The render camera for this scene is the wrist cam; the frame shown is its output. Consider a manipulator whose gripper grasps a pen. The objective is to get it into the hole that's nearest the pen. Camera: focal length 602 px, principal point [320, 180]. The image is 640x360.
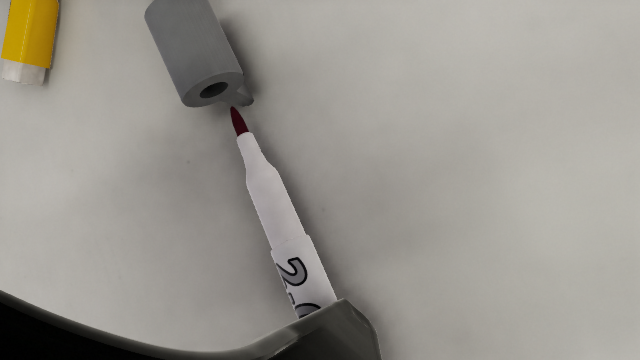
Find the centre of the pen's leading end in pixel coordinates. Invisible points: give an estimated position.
[231, 106]

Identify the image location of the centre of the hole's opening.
[214, 90]

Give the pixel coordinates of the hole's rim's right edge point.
[228, 84]

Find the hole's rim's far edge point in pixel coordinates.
[216, 95]

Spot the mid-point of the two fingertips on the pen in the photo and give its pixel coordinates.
[307, 305]

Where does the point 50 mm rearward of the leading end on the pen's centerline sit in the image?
[305, 279]

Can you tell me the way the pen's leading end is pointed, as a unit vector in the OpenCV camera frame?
[-0.40, -0.88, 0.25]

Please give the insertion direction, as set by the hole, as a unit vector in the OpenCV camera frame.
[-0.43, -0.88, 0.18]

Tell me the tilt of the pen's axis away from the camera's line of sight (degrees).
66 deg

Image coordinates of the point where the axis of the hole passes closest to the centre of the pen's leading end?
[222, 109]

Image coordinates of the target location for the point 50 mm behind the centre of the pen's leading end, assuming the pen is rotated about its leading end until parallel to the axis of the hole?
[311, 277]

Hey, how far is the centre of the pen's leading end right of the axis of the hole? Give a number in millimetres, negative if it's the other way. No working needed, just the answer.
2

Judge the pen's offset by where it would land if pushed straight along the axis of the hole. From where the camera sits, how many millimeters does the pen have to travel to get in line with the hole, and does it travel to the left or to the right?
2 mm, to the left

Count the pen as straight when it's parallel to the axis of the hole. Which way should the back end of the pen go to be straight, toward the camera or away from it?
Away from the camera, by 4°.

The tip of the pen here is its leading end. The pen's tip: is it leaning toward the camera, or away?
away

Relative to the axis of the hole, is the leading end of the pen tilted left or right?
right

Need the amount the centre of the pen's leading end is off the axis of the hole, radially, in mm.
2 mm
